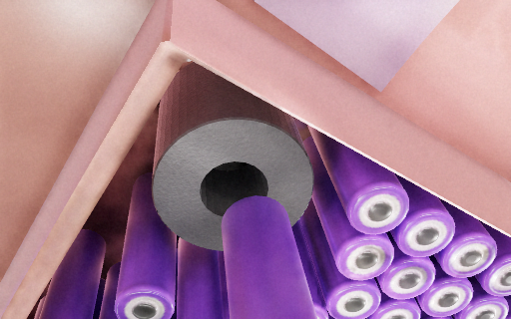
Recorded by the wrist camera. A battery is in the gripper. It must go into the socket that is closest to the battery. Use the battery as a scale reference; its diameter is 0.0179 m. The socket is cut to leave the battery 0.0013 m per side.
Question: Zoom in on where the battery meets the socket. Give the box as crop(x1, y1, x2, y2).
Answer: crop(120, 19, 420, 319)
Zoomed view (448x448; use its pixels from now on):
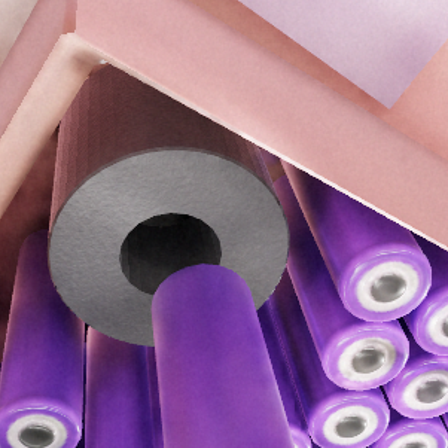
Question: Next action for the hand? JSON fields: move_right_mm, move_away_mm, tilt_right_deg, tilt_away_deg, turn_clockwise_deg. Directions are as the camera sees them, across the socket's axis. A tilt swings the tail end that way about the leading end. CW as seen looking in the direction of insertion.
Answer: {"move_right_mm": -4.3, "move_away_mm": 2.0, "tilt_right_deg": 0, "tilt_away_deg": 1, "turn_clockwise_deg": 0}
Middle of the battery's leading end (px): (201,302)
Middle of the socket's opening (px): (170,256)
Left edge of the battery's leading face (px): (151,310)
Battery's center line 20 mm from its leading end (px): (216,380)
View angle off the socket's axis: 36 degrees
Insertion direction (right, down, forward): [-0.12, -0.53, 0.84]
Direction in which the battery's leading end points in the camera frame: [-0.12, -0.51, 0.85]
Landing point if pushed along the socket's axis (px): (190,244)
